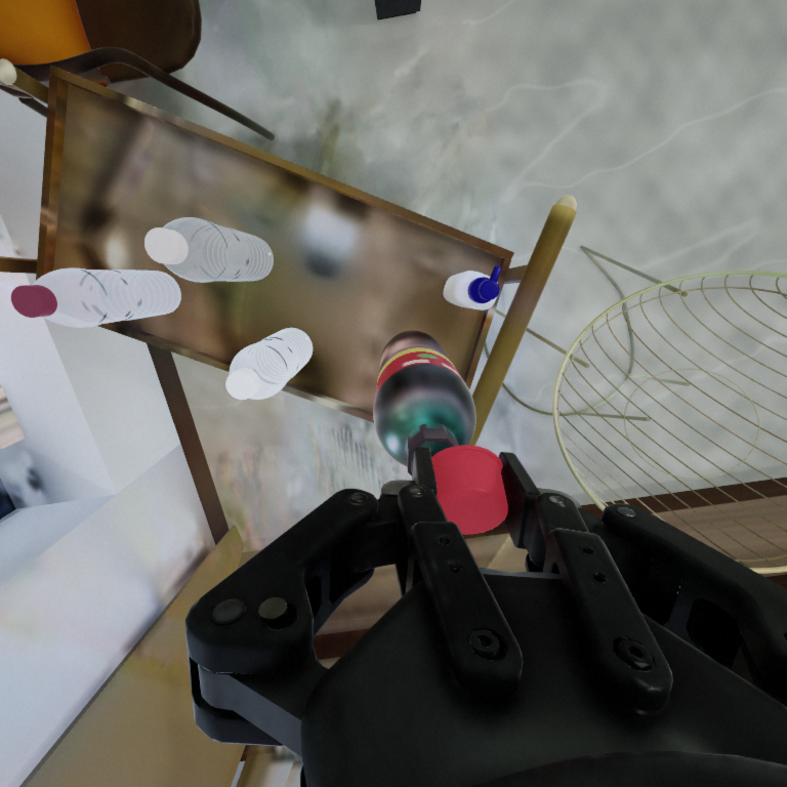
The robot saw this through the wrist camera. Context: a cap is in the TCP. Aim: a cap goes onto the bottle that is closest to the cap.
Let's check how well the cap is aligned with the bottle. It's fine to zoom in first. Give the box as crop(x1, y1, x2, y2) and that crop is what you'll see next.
crop(390, 410, 550, 570)
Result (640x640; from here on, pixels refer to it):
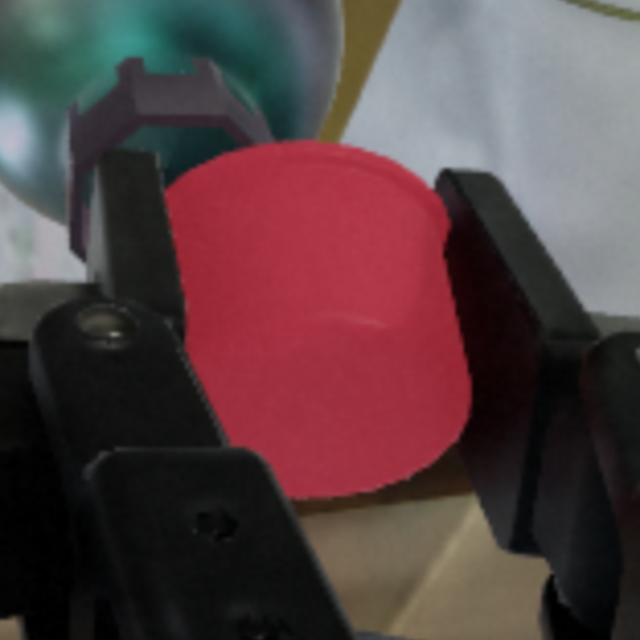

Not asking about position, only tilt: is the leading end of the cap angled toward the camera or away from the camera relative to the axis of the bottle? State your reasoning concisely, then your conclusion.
Leading end at (292, 246)
20 mm back along its center line: (312, 409)
If it were straight, that would be at (332, 349)
The difference has a component of 62.5 px away from the camera
At about 9.17 px/mm, that's 62.5 / 9.17 = 6.8 mm
Its tail end leans asin(6.8 / 20) = 20° that way, so its leading end points toward the camera
Final answer: Toward

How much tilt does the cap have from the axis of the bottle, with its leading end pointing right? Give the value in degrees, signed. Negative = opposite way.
10

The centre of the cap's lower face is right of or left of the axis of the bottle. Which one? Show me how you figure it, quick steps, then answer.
Leading end at (292, 246), bottle at (176, 213)
Gap along the axis ≈ 11.9 mm
Pushed straight on, it lands at (273, 195)
Its miss has a component of 98.3 px right
Scale that way ≈ 8.84 px/mm
Offset = 98.3 / 8.84 = 11.1 mm
Final answer: Right

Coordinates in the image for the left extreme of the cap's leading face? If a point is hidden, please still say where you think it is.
(140, 268)

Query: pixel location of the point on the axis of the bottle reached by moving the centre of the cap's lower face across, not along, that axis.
(188, 264)
